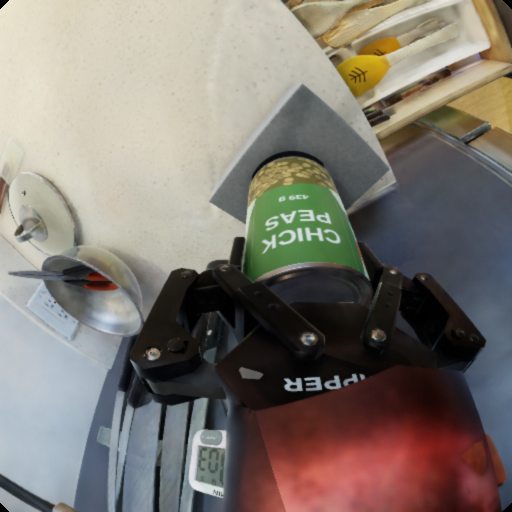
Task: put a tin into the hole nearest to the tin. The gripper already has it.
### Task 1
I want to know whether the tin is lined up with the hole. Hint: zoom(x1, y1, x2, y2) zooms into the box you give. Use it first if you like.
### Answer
zoom(140, 110, 370, 340)
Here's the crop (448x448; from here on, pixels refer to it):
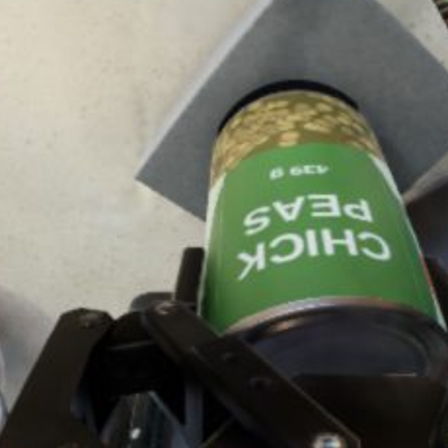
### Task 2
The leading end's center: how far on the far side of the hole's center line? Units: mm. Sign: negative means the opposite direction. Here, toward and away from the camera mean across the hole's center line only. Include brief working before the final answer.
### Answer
Leading end at [296, 165], hole at [295, 158]
Gap along the axis ≈ 7.3 mm
Pushed straight in, it lands at [294, 158]
Its miss has a component of 0.5 px nearer to the camera
Scale that way ≈ 1.94 px/mm
Offset = 0.5 / 1.94 = 0.3 mm
=> -0.3
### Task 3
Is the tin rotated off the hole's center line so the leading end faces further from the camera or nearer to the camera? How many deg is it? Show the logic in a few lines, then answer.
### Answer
If it were straight, the tin would be seen about 27° from end-on
It's seen about 34° from end-on
Its tail end leans 34 - 27 = 7° further from the camera, so its leading end points nearer to the camera
=> nearer, 7°
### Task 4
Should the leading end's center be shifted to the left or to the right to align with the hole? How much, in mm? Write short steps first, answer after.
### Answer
Leading end at [296, 165], hole at [295, 158]
Gap along the axis ≈ 7.3 mm
Pushed straight in, it lands at [294, 158]
Its miss has a component of 0.9 px to the left
Scale that way ≈ 2.17 px/mm
Offset = 0.9 / 2.17 = 0.4 mm
=> right, 0.4 mm
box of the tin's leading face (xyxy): [212, 90, 377, 228]
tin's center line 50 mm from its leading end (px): [307, 241]
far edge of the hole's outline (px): [307, 226]
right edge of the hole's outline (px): [376, 146]
